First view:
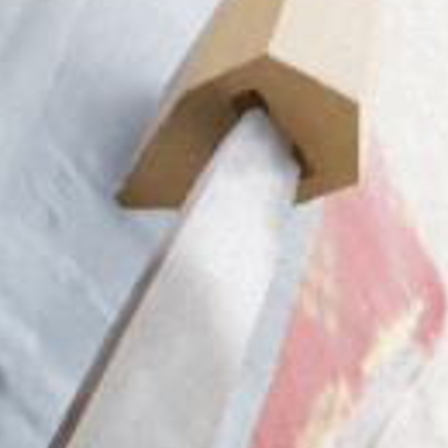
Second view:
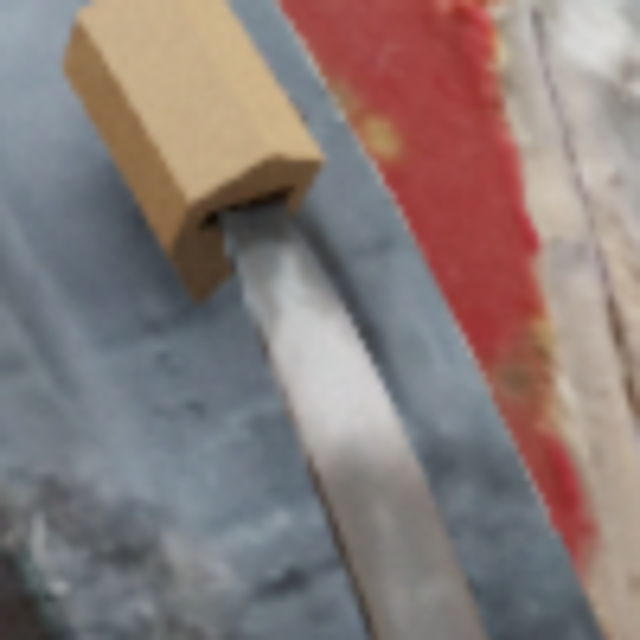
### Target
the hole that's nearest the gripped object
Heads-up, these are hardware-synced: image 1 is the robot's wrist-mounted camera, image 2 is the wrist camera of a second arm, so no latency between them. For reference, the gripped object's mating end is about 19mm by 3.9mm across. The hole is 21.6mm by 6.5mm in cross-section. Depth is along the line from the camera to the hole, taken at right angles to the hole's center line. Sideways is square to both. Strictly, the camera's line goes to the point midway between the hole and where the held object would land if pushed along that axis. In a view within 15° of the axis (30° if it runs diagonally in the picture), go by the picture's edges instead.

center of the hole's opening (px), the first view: (273, 137)
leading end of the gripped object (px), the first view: (275, 139)
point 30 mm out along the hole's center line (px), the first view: (242, 233)
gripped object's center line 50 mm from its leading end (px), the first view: (206, 287)
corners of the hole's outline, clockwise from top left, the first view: (225, 99), (255, 86), (318, 174), (289, 185)
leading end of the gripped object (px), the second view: (250, 210)
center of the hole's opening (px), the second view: (246, 208)
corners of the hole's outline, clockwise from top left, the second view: (204, 213), (295, 184), (286, 202), (196, 231)
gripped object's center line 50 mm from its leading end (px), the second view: (350, 437)
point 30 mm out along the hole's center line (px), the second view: (319, 338)
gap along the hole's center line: 0.9 mm
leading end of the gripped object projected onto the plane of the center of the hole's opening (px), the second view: (248, 206)
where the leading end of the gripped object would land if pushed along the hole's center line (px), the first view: (276, 137)
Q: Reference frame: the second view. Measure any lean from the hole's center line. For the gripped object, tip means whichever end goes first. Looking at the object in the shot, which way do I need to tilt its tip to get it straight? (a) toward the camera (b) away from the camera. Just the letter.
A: a
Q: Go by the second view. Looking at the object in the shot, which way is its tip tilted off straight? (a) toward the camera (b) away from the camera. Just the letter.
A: b
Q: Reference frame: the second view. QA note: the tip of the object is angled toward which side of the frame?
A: Right
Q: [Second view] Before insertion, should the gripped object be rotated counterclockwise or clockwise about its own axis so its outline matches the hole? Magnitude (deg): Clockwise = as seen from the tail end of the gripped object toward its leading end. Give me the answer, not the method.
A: 0°
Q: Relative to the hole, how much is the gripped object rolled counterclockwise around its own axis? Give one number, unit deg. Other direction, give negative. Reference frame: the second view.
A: 0
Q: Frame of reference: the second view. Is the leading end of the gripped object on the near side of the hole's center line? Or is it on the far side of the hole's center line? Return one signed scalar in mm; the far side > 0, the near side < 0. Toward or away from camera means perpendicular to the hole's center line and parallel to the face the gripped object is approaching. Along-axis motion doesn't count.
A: -0.3
